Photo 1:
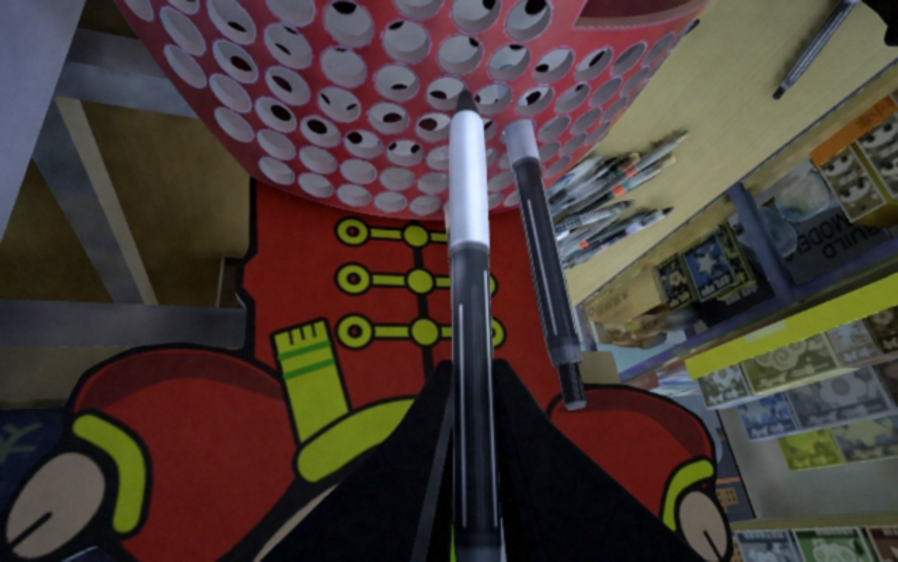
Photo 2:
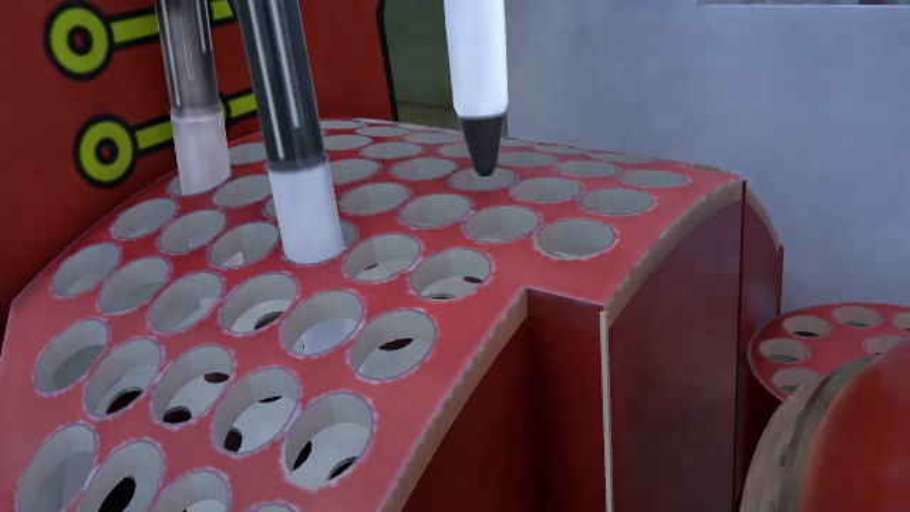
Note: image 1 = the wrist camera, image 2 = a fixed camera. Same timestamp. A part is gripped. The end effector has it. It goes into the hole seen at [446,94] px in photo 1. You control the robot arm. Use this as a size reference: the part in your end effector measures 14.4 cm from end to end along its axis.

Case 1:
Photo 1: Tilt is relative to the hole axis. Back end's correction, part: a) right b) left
a

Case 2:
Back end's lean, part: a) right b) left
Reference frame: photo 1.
b

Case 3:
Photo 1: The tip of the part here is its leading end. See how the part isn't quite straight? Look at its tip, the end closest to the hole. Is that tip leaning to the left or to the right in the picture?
Right

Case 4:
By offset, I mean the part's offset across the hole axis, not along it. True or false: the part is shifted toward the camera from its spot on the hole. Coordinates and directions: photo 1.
True

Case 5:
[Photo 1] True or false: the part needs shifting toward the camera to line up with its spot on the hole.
False

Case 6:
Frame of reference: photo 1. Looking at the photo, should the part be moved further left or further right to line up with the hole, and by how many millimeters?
Further left, 6.3 mm
